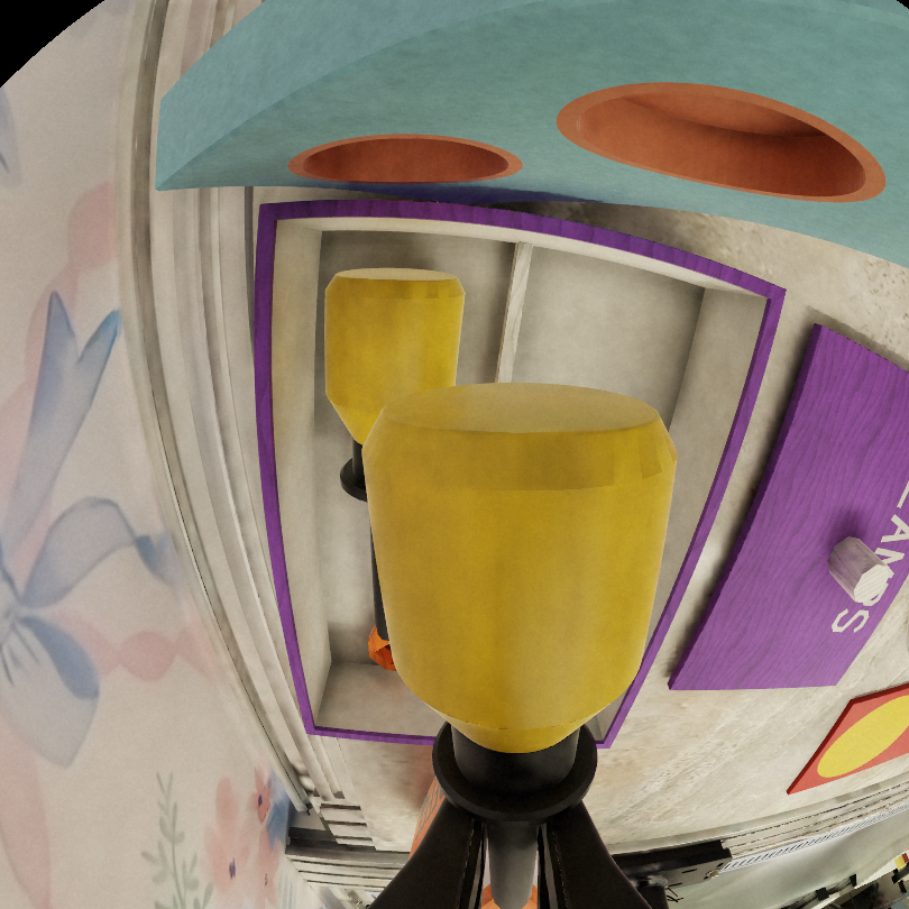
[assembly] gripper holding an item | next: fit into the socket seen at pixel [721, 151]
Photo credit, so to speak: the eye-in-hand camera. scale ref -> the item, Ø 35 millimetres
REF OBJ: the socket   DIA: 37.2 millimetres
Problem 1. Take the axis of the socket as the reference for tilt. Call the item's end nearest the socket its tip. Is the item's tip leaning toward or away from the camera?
It's leaning away from the camera.
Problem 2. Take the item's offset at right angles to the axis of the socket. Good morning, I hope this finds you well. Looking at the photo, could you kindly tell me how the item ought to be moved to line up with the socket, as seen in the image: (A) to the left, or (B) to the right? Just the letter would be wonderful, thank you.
B
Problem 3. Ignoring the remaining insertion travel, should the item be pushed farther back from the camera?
Yes.
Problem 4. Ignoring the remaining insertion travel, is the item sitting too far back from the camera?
No.
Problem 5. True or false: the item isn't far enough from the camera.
True
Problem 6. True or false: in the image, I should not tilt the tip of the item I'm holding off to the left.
True
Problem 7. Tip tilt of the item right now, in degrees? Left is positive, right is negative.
+5°
